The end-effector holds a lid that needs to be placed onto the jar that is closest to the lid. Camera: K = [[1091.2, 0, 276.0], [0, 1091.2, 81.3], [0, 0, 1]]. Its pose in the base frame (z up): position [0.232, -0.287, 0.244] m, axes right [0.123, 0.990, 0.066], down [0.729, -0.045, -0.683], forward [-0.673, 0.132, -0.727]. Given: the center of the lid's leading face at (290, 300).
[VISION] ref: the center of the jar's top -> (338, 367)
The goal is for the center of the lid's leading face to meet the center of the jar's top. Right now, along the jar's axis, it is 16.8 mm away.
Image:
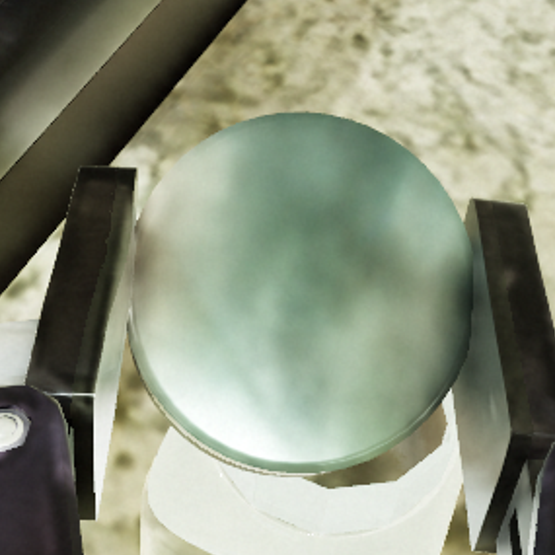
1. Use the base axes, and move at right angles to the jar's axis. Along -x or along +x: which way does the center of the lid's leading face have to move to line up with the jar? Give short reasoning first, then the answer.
Move right ≈ 8.2 mm, along [0.30, 0.95, 0.00]
Move to the far side ≈ 0.9 mm, along [-0.95, 0.30, 0.00]
x: 8.2 × 0.3 + 0.9 × -0.95 = 1.6 mm
Final answer: +x

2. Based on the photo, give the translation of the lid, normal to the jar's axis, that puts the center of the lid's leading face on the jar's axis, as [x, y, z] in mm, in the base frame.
[1.6, 8.1, 0.0]

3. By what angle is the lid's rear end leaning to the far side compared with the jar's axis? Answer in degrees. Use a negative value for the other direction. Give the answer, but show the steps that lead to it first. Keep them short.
If it were straight, the lid would be seen about 32° from end-on
It's seen about 9° from end-on
Its rear end leans 32 - 9 = 23° to the near side, so its leading end points to the far side
Final answer: -23

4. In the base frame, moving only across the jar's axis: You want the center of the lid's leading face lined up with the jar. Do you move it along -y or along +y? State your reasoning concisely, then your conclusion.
Move right ≈ 8.2 mm, along [0.30, 0.95, 0.00]
Move to the far side ≈ 0.9 mm, along [-0.95, 0.30, 0.00]
y: 8.2 × 0.95 + 0.9 × 0.3 = 8.1 mm
Final answer: +y

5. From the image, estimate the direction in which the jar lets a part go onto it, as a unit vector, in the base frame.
[0.00, 0.00, -1.00]

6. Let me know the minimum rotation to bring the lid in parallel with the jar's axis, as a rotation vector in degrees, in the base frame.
[-3, -24, 0]

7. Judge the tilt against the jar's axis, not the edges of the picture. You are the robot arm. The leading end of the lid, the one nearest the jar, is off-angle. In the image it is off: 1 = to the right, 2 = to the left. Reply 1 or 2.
2

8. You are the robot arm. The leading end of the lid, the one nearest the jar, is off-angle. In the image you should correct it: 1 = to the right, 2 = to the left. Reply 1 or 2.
1

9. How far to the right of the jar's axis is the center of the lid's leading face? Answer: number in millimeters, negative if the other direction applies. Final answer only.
-8.2
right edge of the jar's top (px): (470, 394)
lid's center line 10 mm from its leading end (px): (296, 289)
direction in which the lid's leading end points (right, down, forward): [-0.05, 0.33, 0.94]
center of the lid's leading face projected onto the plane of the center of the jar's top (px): (282, 362)
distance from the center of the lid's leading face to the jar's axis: 8.3 mm
